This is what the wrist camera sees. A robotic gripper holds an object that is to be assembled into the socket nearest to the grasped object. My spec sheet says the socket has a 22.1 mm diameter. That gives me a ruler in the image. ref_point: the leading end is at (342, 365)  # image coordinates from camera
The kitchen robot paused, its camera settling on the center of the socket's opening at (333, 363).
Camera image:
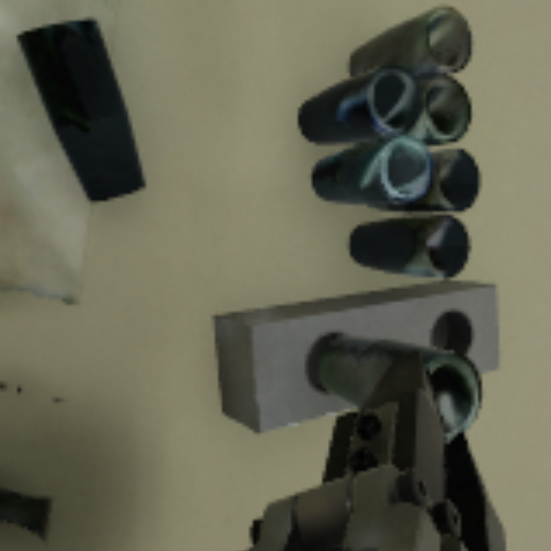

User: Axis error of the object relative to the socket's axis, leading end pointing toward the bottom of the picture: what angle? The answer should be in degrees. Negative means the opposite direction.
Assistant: 0
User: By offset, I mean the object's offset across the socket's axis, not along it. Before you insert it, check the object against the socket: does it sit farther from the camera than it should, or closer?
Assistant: Closer
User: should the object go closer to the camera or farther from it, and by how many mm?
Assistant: farther from the camera, 14 mm
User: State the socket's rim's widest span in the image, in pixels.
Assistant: 61 px
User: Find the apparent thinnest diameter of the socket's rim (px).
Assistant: 51 px
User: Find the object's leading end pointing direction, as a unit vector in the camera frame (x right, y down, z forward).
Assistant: [-0.56, -0.06, 0.83]
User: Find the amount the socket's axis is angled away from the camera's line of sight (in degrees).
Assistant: 33°
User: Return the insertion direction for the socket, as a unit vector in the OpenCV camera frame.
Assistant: [-0.57, -0.06, 0.82]
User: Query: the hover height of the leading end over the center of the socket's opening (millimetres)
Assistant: 26 mm
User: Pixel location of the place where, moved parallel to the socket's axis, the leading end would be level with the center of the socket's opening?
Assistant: (302, 353)
